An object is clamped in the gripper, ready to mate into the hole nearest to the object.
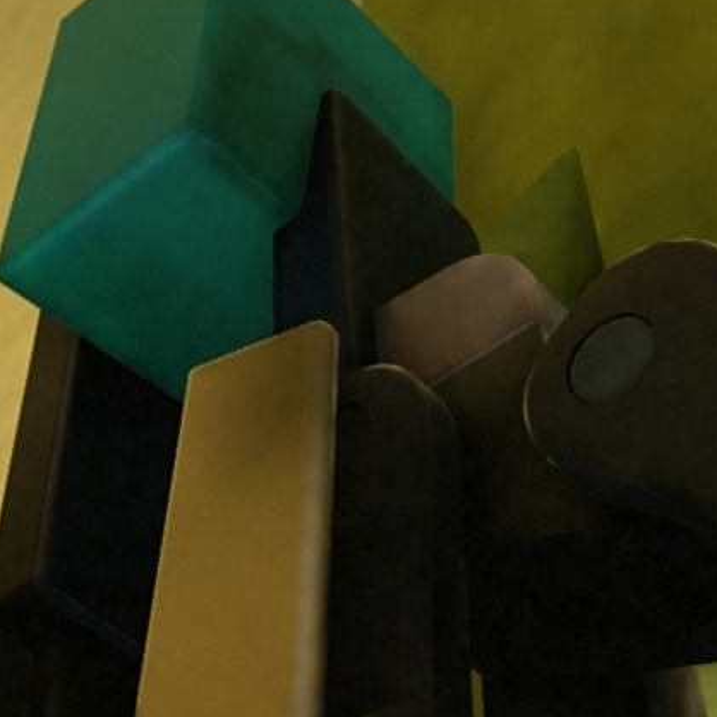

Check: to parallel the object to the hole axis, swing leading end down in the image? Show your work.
Leading end at [370, 275]
30 mm back along its center line: [145, 93]
If it were straight, that would be at [99, 168]
The difference has a component of 87.2 px up in the image
At about 11.93 px/mm, that's 87.2 / 11.93 = 7.3 mm
Its rear end leans asin(7.3 / 30) = 14° that way, so its leading end points down in the image
=> no
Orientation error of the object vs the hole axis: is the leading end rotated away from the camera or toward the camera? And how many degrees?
away, 2°
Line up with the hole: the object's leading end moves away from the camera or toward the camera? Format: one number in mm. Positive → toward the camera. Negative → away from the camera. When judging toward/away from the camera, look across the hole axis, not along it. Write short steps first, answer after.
Leading end at [370, 275], hole at [527, 332]
Gap along the axis ≈ 23.9 mm
Pushed straight in, it lands at [542, 343]
Its miss has a component of 17.2 px toward the camera
Scale that way ≈ 6.45 px/mm
Offset = 17.2 / 6.45 = 2.7 mm
=> -2.7
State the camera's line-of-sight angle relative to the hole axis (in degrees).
48°
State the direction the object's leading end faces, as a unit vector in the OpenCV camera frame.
[0.62, 0.55, 0.56]
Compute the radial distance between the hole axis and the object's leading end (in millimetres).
2.7 mm
